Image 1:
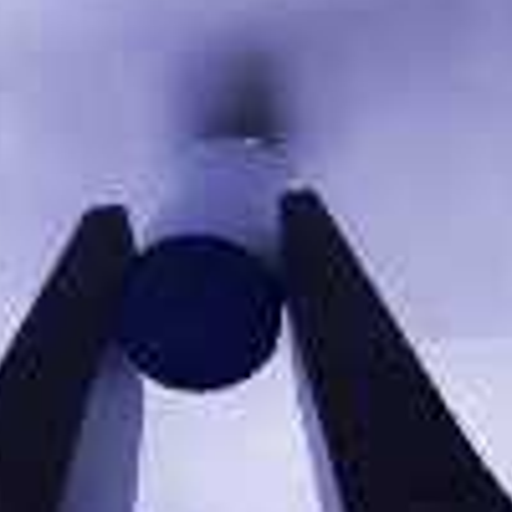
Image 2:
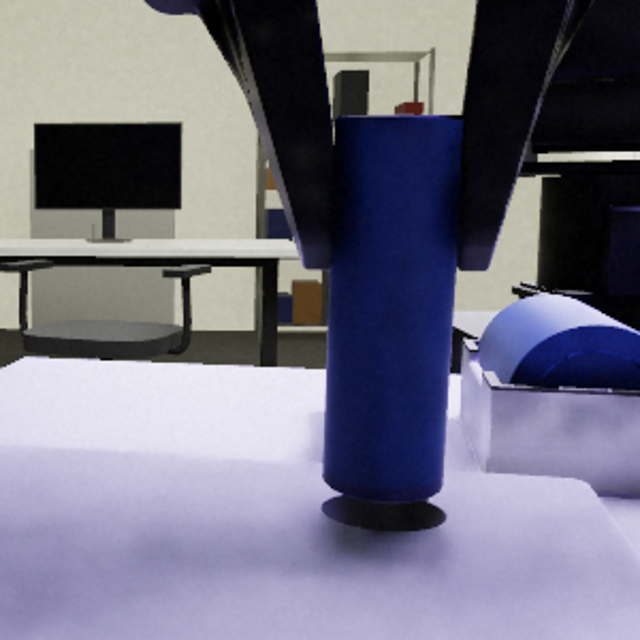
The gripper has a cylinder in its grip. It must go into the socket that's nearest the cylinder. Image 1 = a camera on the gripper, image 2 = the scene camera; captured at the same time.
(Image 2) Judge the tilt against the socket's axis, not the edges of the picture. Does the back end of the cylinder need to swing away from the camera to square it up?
Yes
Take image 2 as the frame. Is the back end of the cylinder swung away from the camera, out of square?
No
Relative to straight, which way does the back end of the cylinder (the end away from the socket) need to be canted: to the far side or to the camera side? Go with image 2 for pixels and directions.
Far side
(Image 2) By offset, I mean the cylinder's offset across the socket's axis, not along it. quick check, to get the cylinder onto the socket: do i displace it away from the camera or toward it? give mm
away from the camera, 1.5 mm
